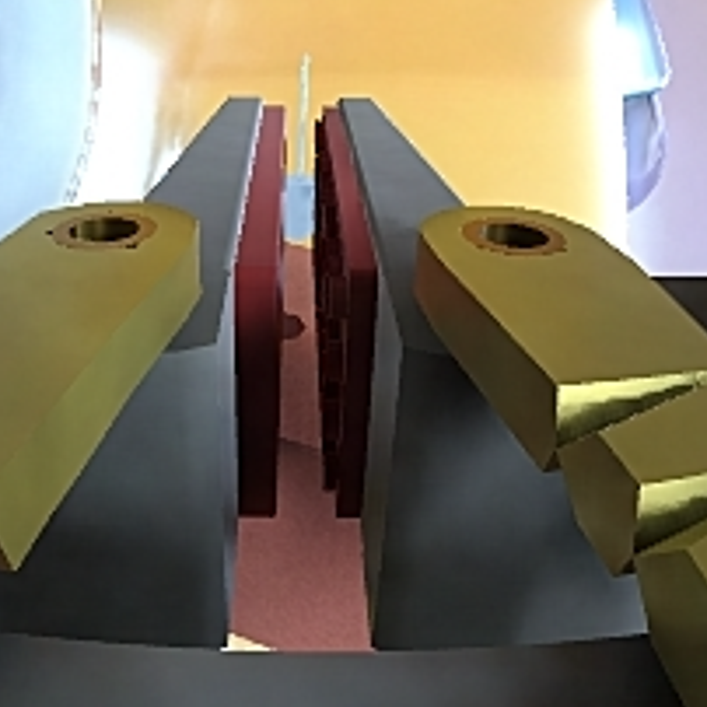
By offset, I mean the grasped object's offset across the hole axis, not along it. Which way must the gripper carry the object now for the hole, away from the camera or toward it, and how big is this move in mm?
Toward the camera, 4.1 mm.
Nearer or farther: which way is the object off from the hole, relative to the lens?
Farther
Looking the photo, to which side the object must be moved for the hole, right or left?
Left
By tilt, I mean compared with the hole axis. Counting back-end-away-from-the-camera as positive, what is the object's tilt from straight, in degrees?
4 degrees
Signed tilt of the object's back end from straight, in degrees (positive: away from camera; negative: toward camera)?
+4°
